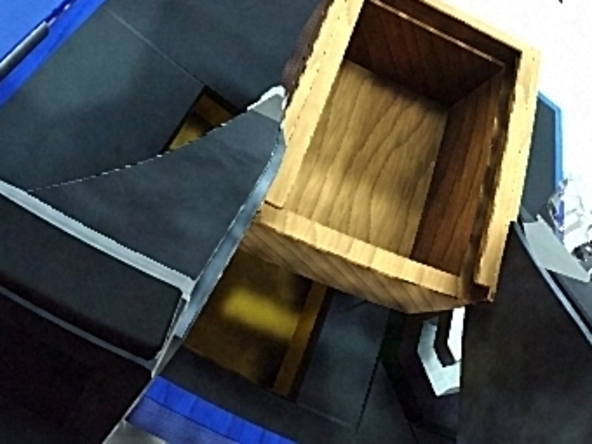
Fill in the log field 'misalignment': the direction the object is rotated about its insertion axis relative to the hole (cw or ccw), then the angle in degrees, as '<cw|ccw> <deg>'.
ccw 6
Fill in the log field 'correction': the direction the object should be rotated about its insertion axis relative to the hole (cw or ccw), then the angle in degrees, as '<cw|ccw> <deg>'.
cw 6
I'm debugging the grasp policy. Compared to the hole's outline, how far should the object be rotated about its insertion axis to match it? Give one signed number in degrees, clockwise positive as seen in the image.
6°
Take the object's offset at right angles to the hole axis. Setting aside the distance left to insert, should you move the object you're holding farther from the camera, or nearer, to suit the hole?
Nearer
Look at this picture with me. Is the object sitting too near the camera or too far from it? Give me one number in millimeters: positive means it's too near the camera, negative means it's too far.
-23.2 mm
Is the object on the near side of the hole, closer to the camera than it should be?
No
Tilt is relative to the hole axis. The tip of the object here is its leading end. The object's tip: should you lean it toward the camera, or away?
toward
